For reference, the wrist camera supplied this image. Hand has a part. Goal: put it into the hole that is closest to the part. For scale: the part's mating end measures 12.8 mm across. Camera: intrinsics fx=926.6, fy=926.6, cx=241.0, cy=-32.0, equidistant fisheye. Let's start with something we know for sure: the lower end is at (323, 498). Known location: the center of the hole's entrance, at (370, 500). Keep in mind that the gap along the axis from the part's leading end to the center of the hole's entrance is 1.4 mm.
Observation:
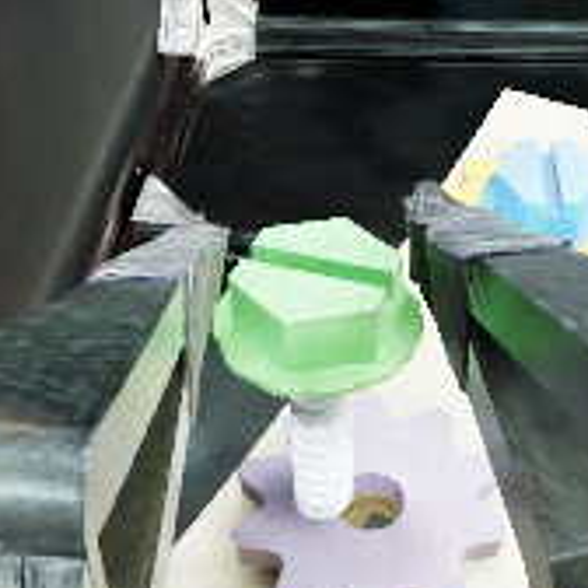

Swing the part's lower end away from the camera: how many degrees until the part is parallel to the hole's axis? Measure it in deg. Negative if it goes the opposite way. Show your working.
If it were straight, the part would be seen about 28° from end-on
It's seen about 37° from end-on
Its back end leans 37 - 28 = 9° further from the camera, so its lower end points nearer to the camera
Final answer: 9
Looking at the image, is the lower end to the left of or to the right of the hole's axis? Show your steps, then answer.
Lower end at (323, 498), hole at (370, 500)
Gap along the axis ≈ 1.4 mm
Pushed straight in, it lands at (323, 502)
Its miss has a component of 46.8 px to the left
Scale that way ≈ 5.18 px/mm
Offset = 46.8 / 5.18 = 9.0 mm
Final answer: Left
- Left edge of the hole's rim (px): (335, 501)
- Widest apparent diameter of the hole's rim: 69 px
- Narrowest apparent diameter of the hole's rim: 57 px
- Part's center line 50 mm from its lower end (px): (318, 313)
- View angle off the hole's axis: 28°
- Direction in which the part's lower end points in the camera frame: [0.07, 0.94, 0.34]
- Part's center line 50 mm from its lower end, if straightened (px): (317, 349)
